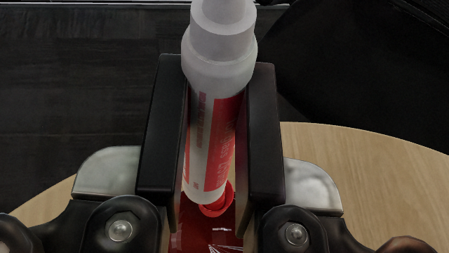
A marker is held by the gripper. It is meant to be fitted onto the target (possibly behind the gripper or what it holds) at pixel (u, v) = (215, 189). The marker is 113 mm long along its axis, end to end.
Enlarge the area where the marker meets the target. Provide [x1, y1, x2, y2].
[150, 130, 250, 230]
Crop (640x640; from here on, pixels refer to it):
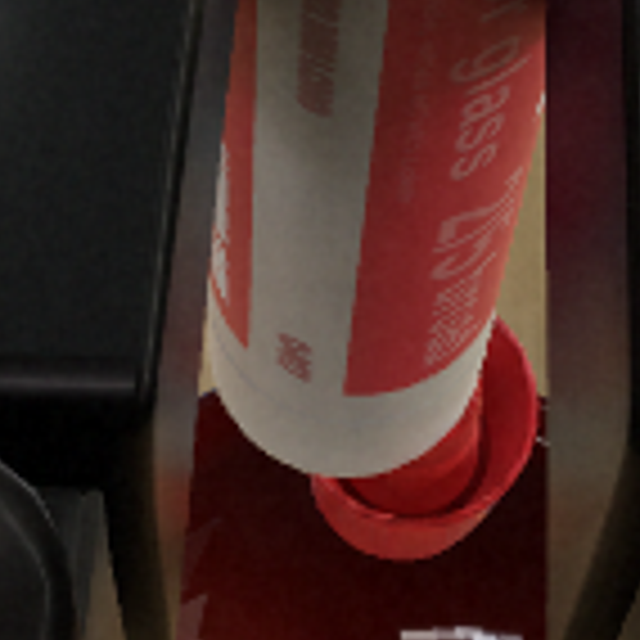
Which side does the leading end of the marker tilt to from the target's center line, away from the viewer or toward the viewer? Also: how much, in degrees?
3° toward
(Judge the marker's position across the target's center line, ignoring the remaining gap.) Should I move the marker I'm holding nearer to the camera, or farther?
I should move it farther.
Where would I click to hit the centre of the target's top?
(420,384)
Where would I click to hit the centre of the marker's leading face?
(345,349)
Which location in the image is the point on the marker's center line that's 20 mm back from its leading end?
(358,237)
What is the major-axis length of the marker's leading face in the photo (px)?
270
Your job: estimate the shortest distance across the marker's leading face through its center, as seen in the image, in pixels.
256
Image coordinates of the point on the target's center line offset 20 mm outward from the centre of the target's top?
(437,300)
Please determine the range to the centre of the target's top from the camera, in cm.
17.5 cm
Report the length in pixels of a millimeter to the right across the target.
13.6
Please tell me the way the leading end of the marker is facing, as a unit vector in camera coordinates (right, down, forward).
[-0.09, 0.47, 0.88]
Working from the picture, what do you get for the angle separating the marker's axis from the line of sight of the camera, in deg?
19
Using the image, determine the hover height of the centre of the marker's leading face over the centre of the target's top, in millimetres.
15.5
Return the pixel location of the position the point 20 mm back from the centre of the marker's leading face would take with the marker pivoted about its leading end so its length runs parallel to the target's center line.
(354,252)
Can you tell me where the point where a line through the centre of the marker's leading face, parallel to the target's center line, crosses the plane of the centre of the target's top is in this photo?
(340,411)
